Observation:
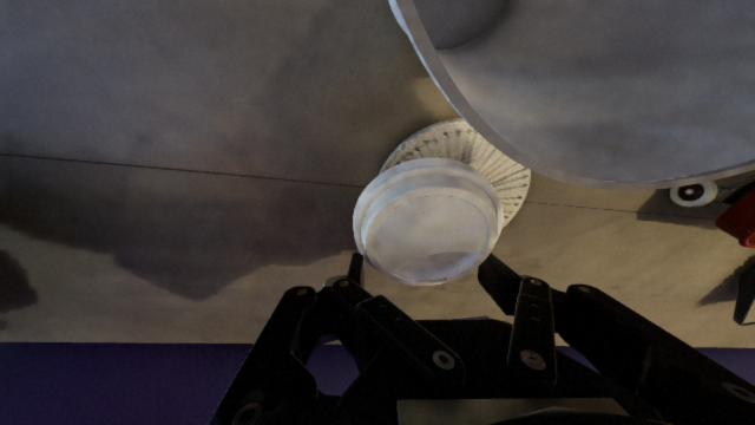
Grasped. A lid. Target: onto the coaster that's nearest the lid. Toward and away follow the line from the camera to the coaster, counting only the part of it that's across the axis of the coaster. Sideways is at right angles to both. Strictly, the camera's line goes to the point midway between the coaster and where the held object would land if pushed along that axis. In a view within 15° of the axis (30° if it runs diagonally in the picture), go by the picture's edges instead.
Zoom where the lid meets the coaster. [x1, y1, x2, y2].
[220, 15, 630, 425]
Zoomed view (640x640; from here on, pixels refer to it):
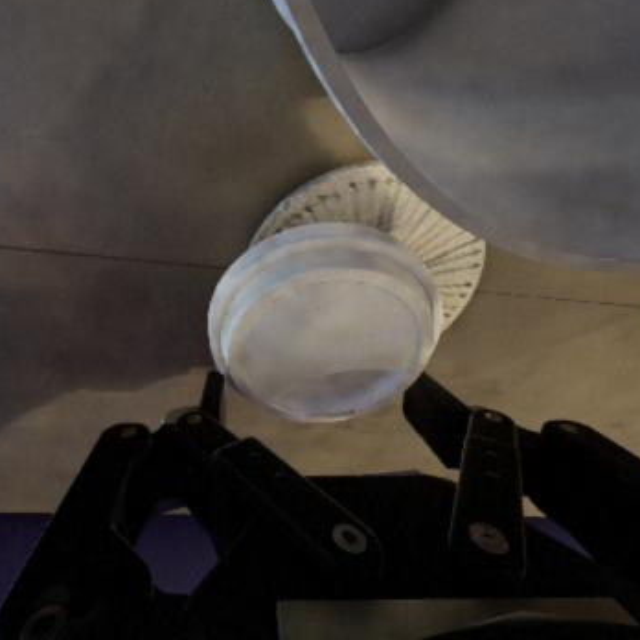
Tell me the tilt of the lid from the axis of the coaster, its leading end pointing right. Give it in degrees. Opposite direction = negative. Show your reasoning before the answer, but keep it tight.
Leading end at [319, 328]
10 mm back along its center line: [323, 344]
If it were straight, that would be at [324, 344]
The difference has a component of 1.2 px left
At about 2.63 px/mm, that's 1.2 / 2.63 = 0.5 mm
Its back end leans asin(0.5 / 10) = 3° that way, so its leading end points right
=> 3
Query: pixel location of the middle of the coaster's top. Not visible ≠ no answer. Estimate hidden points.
[361, 290]
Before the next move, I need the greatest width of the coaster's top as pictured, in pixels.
258 px
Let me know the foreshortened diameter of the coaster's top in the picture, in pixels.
194 px
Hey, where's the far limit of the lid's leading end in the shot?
[353, 395]
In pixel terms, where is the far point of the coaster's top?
[390, 365]
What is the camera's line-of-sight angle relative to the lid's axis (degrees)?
40 deg
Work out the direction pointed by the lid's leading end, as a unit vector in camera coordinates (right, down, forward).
[0.00, -0.58, 0.82]
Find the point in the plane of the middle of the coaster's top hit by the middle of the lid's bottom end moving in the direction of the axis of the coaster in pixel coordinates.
[311, 305]
